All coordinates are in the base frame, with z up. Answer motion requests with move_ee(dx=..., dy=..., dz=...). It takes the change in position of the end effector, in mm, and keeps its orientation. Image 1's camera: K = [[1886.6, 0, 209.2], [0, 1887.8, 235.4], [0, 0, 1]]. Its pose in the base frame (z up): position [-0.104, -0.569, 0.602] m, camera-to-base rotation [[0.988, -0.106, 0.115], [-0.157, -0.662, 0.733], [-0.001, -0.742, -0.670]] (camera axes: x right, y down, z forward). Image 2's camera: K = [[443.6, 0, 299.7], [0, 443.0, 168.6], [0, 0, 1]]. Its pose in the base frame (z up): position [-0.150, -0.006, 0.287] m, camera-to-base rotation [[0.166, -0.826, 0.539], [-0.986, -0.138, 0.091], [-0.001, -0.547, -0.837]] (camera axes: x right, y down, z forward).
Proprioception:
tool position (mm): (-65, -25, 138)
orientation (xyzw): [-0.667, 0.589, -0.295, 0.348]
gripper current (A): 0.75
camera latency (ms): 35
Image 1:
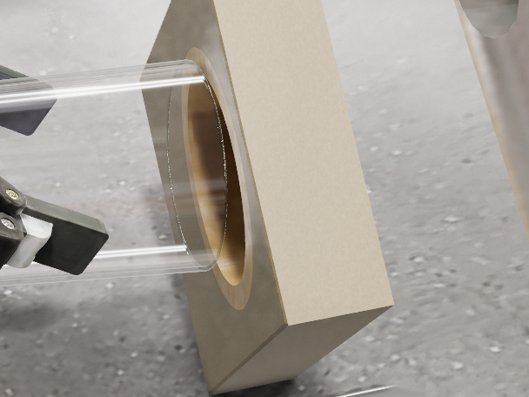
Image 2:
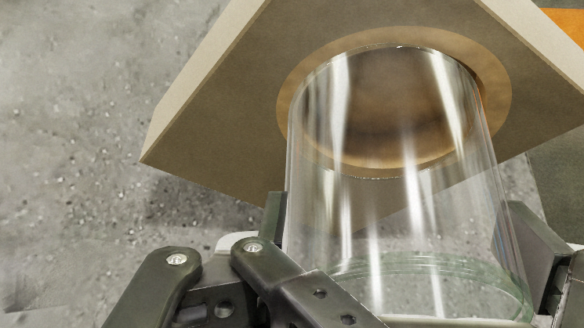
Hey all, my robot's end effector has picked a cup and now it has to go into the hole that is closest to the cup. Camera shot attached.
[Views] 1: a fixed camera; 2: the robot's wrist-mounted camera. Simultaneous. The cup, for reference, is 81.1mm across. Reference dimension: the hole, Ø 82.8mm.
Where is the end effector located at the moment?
(-65, -25, 138)
